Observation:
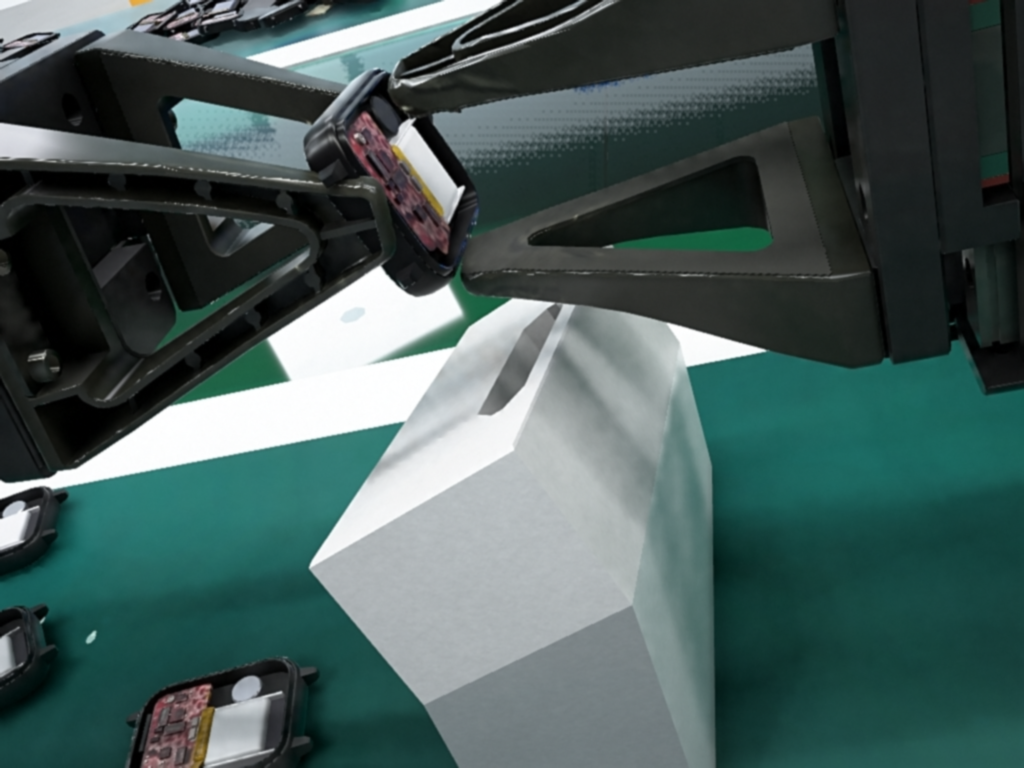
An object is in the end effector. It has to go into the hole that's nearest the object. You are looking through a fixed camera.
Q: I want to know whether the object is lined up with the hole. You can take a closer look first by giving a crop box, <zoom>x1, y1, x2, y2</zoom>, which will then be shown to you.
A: <zoom>280, 20, 750, 490</zoom>
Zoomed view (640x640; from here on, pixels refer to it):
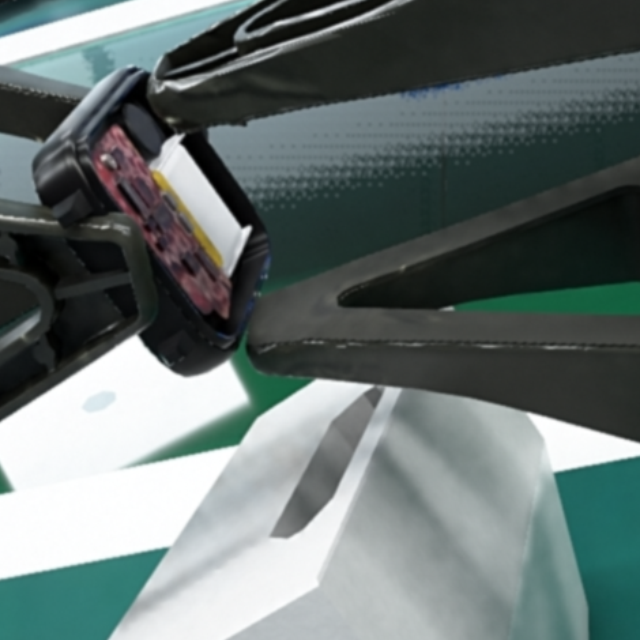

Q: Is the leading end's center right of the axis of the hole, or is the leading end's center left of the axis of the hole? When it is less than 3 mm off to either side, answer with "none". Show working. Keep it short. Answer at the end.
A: Leading end at (237, 320), hole at (332, 456)
Gap along the axis ≈ 25.4 mm
Pushed straight in, it lands at (337, 456)
Its miss has a component of 4.6 px right
Scale that way ≈ 6.6 px/mm
Offset = 4.6 / 6.6 = 0.7 mm
=> none

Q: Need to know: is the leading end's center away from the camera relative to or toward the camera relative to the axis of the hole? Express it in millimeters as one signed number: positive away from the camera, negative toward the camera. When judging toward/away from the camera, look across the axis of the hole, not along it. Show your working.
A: Leading end at (237, 320), hole at (332, 456)
Gap along the axis ≈ 25.4 mm
Pushed straight in, it lands at (337, 456)
Its miss has a component of 3.4 px toward the camera
Scale that way ≈ 1.36 px/mm
Offset = 3.4 / 1.36 = 2.5 mm
=> -2.5

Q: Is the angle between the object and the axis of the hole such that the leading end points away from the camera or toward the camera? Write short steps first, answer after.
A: If it were straight, the object would be seen about 85° from end-on
It's seen about 76° from end-on
Its back end leans 85 - 76 = 9° toward the camera, so its leading end points away from the camera
=> away

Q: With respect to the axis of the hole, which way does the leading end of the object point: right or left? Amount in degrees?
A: 0 deg

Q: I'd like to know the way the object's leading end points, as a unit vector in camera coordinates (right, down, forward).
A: [0.56, 0.74, 0.37]

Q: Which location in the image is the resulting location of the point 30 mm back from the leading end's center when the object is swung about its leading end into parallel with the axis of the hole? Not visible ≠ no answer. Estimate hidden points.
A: (111, 150)
